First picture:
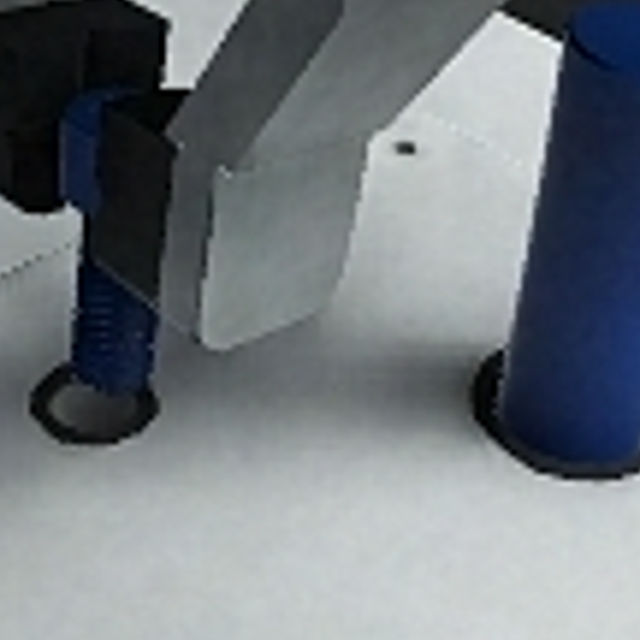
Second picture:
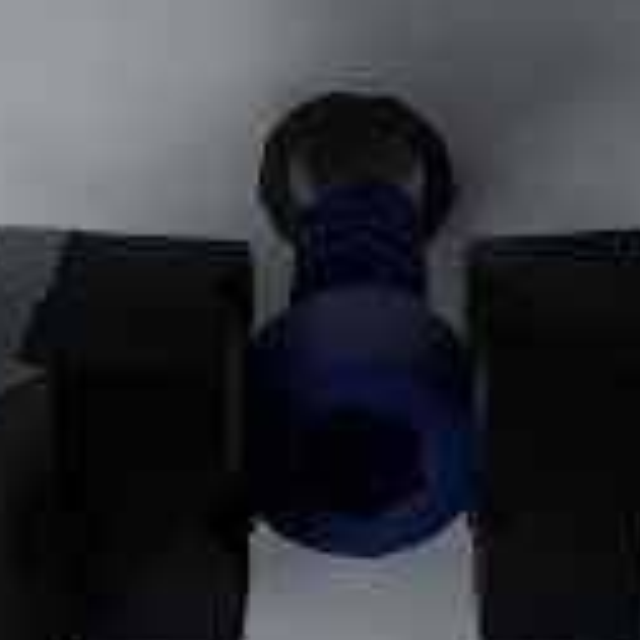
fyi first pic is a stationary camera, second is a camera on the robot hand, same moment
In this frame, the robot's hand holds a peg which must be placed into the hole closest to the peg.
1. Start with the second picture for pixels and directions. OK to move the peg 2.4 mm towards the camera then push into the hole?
Not yet. Swing the peg's tail end 7° towards the camera, pivoting on its leading end. Then make that move, and slide it straight in.
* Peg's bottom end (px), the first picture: (110, 372)
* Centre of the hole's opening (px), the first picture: (93, 401)
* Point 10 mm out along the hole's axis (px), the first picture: (92, 323)
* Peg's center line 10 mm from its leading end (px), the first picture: (118, 288)
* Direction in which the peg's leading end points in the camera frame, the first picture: [-0.05, 0.81, 0.58]
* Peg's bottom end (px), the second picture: (360, 227)
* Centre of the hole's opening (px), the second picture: (355, 182)
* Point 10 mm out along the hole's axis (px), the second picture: (353, 230)
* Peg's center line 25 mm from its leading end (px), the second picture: (357, 429)
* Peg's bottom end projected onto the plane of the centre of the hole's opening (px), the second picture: (360, 216)
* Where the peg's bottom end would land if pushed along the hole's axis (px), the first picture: (110, 390)
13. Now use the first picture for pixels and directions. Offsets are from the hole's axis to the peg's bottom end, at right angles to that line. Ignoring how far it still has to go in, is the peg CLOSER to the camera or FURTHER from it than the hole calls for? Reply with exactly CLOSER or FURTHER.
FURTHER
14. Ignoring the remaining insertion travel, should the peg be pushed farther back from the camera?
No.
